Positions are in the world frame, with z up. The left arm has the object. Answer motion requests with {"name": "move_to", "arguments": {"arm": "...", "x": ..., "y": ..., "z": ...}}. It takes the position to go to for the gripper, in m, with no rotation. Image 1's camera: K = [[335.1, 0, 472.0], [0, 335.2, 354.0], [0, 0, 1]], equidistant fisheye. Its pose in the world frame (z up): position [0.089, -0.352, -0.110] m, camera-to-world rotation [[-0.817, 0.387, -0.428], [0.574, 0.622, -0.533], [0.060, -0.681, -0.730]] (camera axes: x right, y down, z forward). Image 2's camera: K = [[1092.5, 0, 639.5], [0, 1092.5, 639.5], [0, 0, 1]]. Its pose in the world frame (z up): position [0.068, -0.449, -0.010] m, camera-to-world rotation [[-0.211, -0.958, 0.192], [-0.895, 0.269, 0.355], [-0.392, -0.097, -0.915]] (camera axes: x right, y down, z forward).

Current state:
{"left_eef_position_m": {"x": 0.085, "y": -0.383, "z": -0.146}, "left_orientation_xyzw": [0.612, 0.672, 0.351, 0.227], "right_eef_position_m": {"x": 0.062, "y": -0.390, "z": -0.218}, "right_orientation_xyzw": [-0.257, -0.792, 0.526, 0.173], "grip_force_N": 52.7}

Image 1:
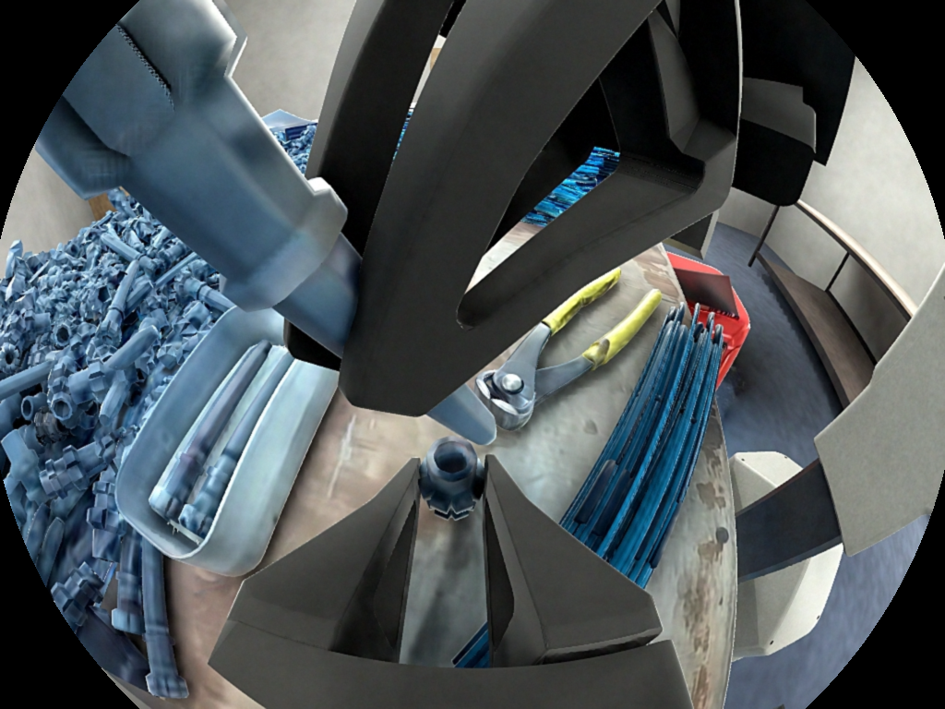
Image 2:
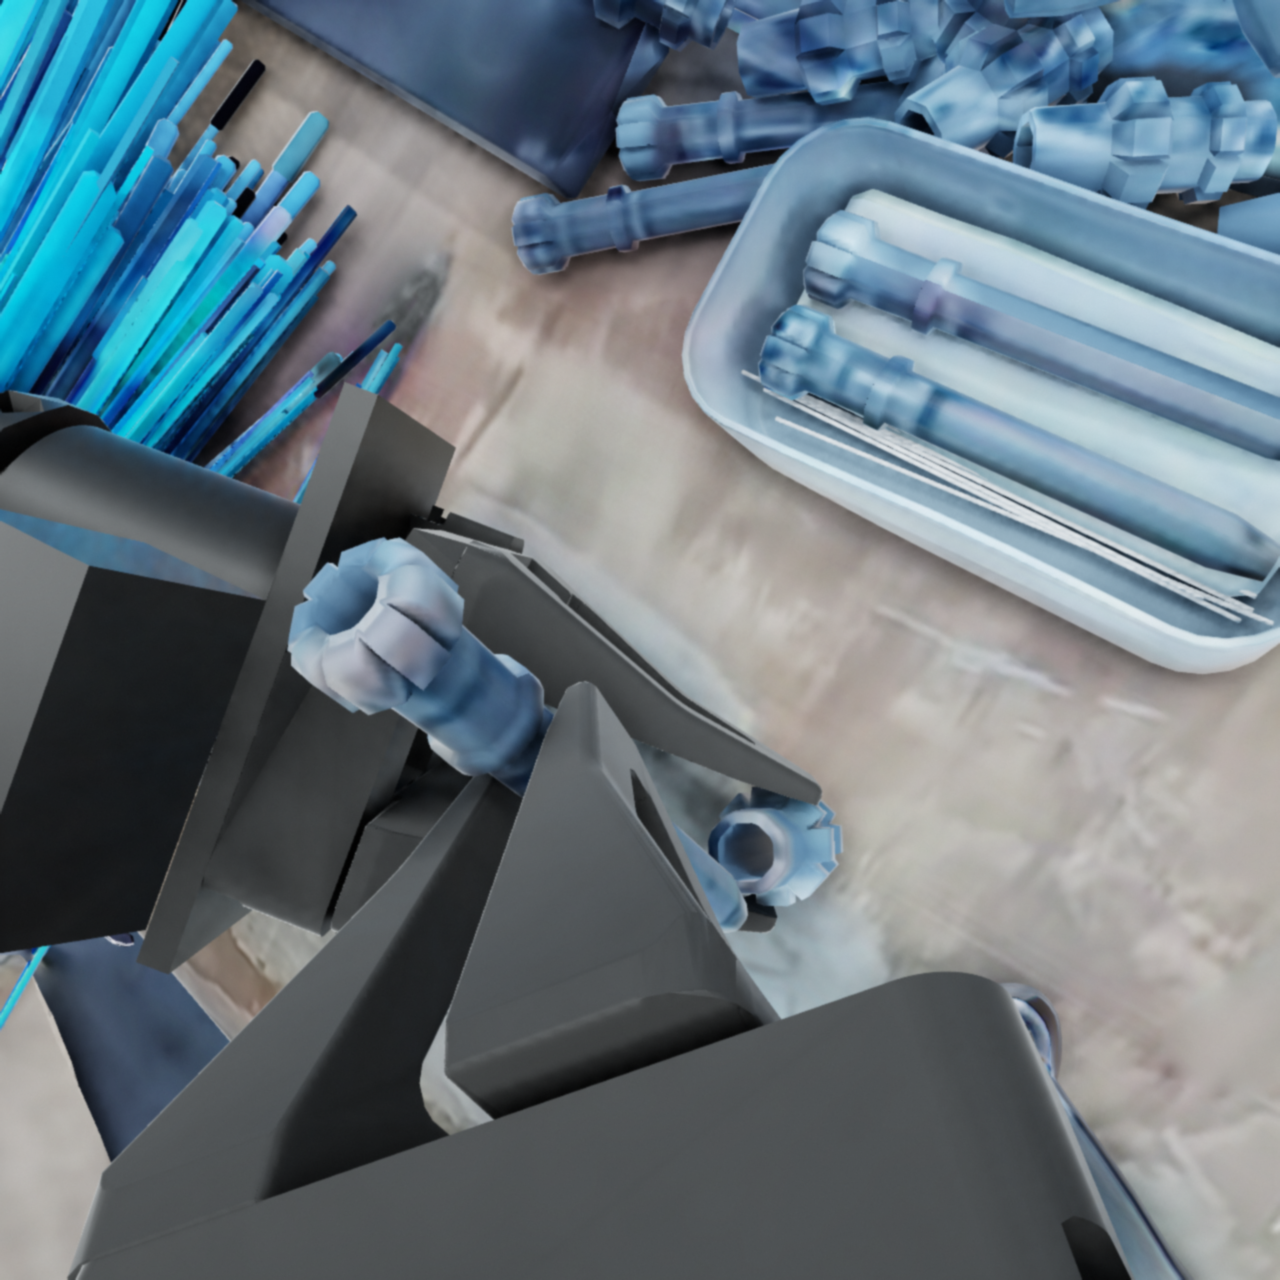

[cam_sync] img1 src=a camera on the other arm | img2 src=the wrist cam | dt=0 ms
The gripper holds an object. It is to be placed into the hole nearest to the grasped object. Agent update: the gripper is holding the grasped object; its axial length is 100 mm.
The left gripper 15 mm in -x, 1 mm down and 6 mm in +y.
{"name": "move_to", "arguments": {"arm": "left", "x": 0.070, "y": -0.377, "z": -0.147}}
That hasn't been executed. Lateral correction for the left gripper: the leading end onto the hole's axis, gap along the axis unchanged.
{"name": "move_to", "arguments": {"arm": "left", "x": 0.094, "y": -0.385, "z": -0.146}}
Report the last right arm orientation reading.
[-0.257, -0.792, 0.526, 0.173]
